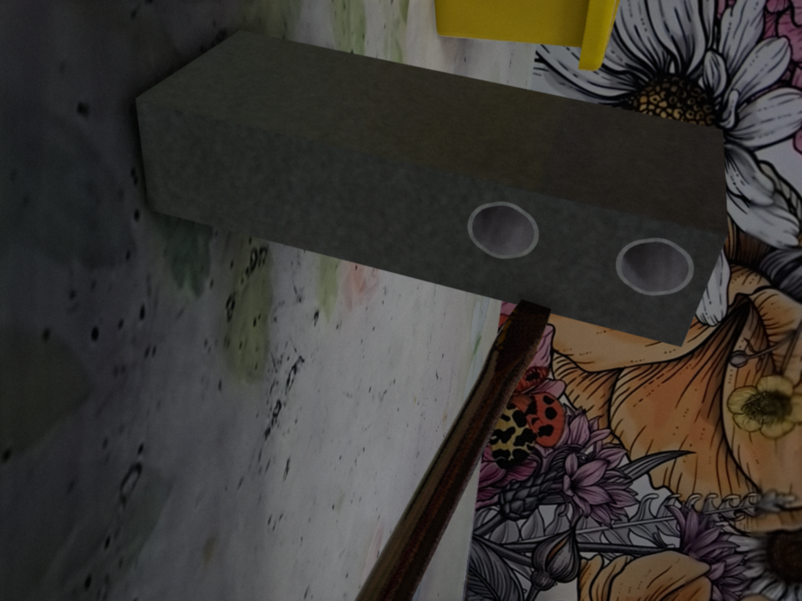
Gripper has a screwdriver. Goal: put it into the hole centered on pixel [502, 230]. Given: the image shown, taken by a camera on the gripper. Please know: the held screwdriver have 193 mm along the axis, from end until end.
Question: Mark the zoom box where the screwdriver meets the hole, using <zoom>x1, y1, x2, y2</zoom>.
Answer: <zoom>390, 60, 750, 420</zoom>
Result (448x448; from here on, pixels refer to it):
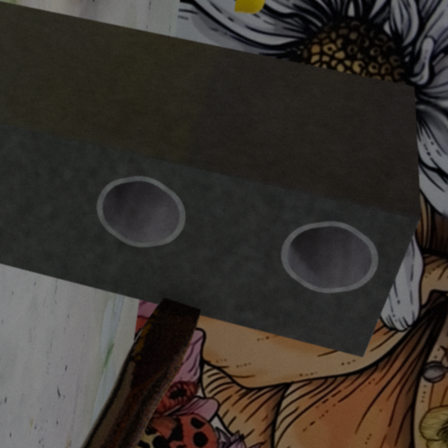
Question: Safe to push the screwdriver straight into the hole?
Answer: Not yet. Swing the screwdriver's back end 7 degrees right, pivoting on its leading end. Move the screwdriver 9.1 mm left. Then push it straight in.
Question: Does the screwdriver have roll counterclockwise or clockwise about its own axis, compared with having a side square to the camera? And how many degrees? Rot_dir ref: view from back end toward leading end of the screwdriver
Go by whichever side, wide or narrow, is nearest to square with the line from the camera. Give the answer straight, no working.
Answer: 11 degrees counterclockwise
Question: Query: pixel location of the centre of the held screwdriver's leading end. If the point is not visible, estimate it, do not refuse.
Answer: (181, 306)
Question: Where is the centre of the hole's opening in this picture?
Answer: (140, 212)
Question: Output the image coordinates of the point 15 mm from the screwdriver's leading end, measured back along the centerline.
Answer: (145, 376)
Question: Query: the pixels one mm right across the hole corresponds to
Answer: 7.2
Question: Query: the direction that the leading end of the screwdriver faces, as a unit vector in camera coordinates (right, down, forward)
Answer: [0.41, -0.54, 0.73]
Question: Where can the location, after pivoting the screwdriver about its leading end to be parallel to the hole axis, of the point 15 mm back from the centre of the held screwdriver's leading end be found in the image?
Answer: (160, 380)
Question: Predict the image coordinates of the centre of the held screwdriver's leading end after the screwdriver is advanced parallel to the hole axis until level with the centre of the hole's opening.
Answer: (201, 239)
